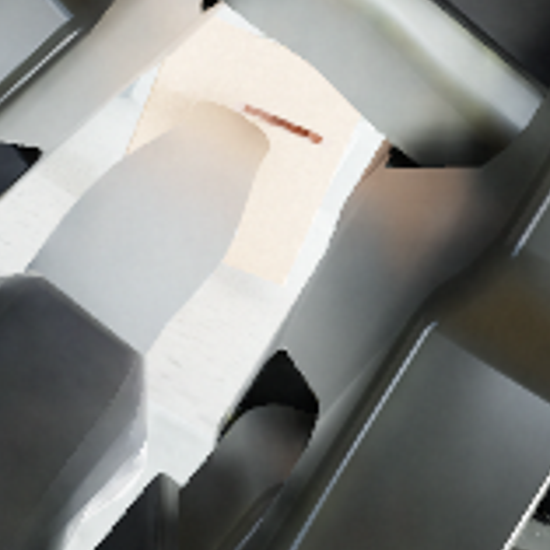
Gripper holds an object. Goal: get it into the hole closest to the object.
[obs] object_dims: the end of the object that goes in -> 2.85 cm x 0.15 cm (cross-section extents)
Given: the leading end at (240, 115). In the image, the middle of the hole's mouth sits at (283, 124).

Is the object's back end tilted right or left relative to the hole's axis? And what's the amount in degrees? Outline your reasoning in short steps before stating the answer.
Leading end at (240, 115)
50 mm back along its center line: (217, 149)
If it were straight, that would be at (260, 131)
The difference has a component of 42.1 px left
At about 3.58 px/mm, that's 42.1 / 3.58 = 11.8 mm
Its back end leans asin(11.8 / 50) = 14° that way, so its leading end points right
So: 14° left

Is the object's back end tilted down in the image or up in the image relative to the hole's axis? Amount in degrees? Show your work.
Leading end at (240, 115)
50 mm back along its center line: (217, 149)
If it were straight, that would be at (260, 131)
The difference has a component of 18.7 px down in the image
At about 3.57 px/mm, that's 18.7 / 3.57 = 5.2 mm
Its back end leans asin(5.2 / 50) = 6° that way, so its leading end points up in the image
So: 6° down

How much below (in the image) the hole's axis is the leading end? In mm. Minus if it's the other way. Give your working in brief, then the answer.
Leading end at (240, 115), hole at (283, 124)
Gap along the axis ≈ 1.1 mm
Pushed straight in, it lands at (240, 115)
Its miss has a component of 9.2 px up in the image
Scale that way ≈ 2.84 px/mm
Offset = 9.2 / 2.84 = 3.2 mm
So: -3.2
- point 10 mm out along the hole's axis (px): (288, 127)
